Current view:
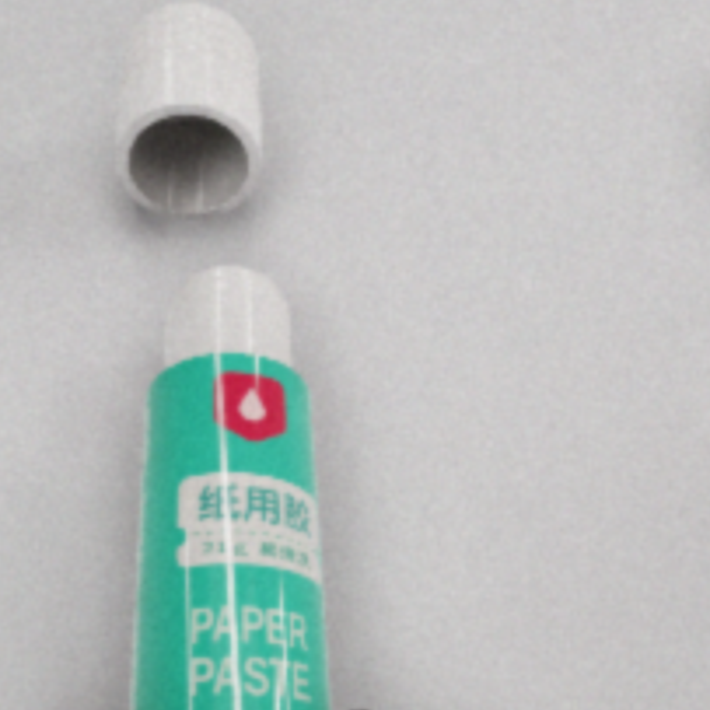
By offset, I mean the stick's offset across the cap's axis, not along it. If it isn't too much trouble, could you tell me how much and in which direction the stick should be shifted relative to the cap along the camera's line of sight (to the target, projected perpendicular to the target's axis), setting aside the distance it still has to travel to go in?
2.0 mm toward the camera
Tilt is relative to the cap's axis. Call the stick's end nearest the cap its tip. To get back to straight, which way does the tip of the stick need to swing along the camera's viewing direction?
Toward the camera
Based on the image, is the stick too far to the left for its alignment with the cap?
No
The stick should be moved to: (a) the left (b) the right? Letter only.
a
